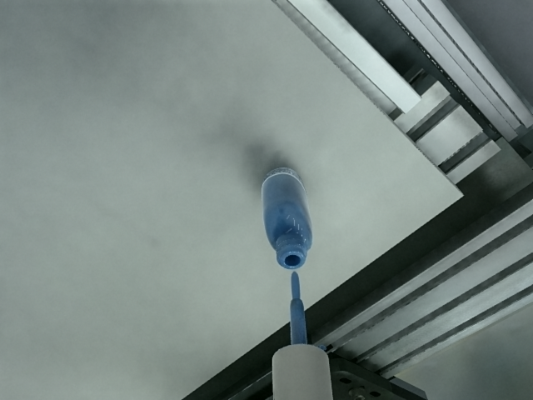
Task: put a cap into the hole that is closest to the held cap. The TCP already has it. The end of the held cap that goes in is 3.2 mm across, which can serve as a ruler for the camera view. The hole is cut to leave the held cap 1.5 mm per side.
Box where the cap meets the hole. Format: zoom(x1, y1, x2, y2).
zoom(250, 230, 370, 350)
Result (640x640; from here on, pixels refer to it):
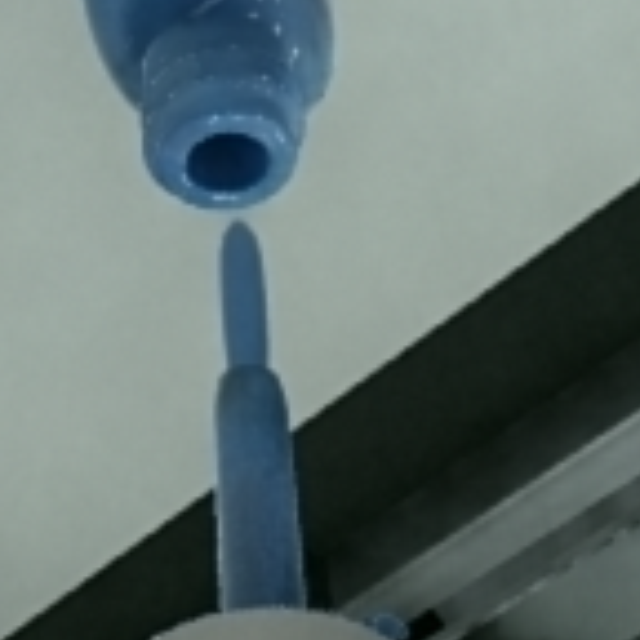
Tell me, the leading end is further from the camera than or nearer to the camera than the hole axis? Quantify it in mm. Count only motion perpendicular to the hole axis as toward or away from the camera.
Nearer, 4 mm
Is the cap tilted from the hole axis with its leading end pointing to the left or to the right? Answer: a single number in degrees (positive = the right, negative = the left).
2
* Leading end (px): (238, 226)
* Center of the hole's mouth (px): (227, 164)
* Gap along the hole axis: 10 mm
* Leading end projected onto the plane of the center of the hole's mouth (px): (226, 123)
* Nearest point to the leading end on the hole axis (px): (239, 266)
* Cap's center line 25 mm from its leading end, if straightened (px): (275, 539)
